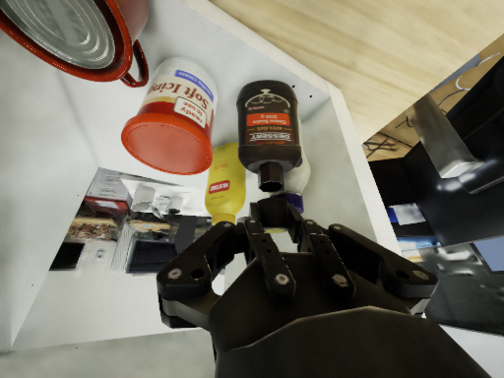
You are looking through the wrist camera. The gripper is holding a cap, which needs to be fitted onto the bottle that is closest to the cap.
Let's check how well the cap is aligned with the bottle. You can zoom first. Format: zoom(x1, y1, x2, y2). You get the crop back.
zoom(240, 170, 340, 270)
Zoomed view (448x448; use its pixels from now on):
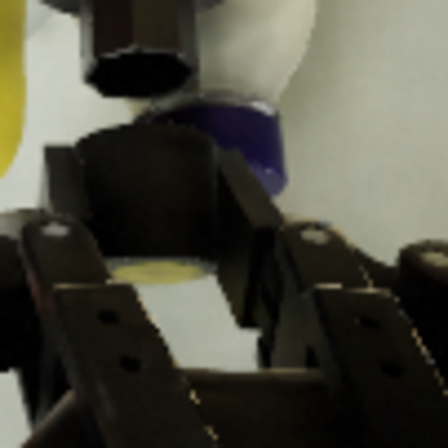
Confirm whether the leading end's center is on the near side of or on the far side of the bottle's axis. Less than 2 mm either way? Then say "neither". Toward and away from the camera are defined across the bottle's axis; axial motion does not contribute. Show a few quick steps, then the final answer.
Leading end at (142, 151), bottle at (139, 75)
Gap along the axis ≈ 16.6 mm
Pushed straight on, it lands at (138, 83)
Its miss has a component of 7.4 px to the far side
Scale that way ≈ 2.05 px/mm
Offset = 7.4 / 2.05 = 3.6 mm
=> Far side
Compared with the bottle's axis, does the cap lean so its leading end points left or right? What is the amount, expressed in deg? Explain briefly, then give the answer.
Leading end at (142, 151)
20 mm back along its center line: (146, 242)
If it were straight, that would be at (146, 241)
The difference has a component of 0.1 px right
At about 4.89 px/mm, that's 0.1 / 4.89 = 0.0 mm
Its rear end leans asin(0.0 / 20) = 0° that way
=> 0 degrees
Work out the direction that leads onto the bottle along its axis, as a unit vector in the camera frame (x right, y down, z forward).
[0.00, -0.89, 0.46]
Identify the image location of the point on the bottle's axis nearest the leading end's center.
(143, 144)
